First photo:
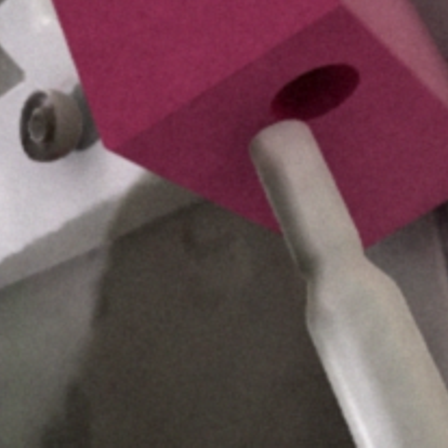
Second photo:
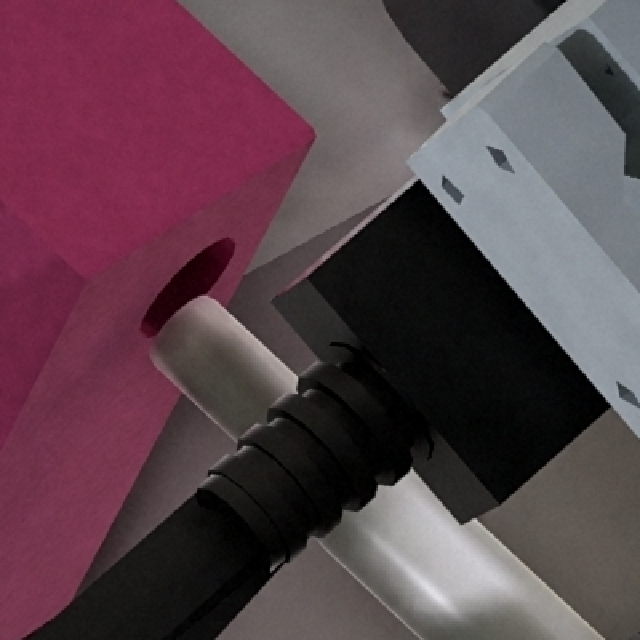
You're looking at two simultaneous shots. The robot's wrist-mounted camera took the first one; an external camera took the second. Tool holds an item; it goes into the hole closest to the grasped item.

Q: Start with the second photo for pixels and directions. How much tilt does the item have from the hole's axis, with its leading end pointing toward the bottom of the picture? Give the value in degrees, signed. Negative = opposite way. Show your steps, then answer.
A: Leading end at [176, 325]
30 mm back along its center line: [484, 611]
If it were straight, that would be at [482, 615]
The difference has a component of 3.5 px toward the top of the picture
At about 14.59 px/mm, that's 3.5 / 14.59 = 0.2 mm
Its back end leans asin(0.2 / 30) = 0° that way
Answer: 0
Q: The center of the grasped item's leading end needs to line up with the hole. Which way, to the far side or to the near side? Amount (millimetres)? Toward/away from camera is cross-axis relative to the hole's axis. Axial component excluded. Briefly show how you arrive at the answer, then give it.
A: The second photo: leading end at [176, 325], hole at [187, 287]
The first photo: leading end at [277, 136], hole at [315, 94]
Let g be the gap along the axis, d the offset away from the second photo's camera, and s the offset downward in the second photo
s ≈ 2.4 mm
In the second photo it looks 1.2 mm out along the axis: 0.96 g + 0.27 d = 1.2
In the first photo it looks -5.0 mm across the axis (right is positive): 0.83 d - 0.56 s = -5.0
Solving: g = 2.5 mm, d = -4.4 mm
Answer: far side, 4.4 mm
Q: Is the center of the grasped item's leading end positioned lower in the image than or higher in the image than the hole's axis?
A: lower
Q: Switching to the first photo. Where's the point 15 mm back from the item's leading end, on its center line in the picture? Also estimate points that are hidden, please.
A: [339, 275]
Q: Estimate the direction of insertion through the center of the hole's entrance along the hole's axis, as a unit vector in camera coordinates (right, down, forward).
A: [-0.39, -0.76, 0.52]
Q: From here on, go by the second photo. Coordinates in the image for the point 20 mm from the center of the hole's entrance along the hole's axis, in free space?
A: [389, 478]
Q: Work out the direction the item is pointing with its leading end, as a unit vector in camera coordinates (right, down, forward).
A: [-0.70, -0.66, 0.27]
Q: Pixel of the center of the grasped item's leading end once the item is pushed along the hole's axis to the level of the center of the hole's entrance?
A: [151, 301]
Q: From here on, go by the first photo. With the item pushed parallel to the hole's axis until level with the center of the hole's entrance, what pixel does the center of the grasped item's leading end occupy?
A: [267, 115]
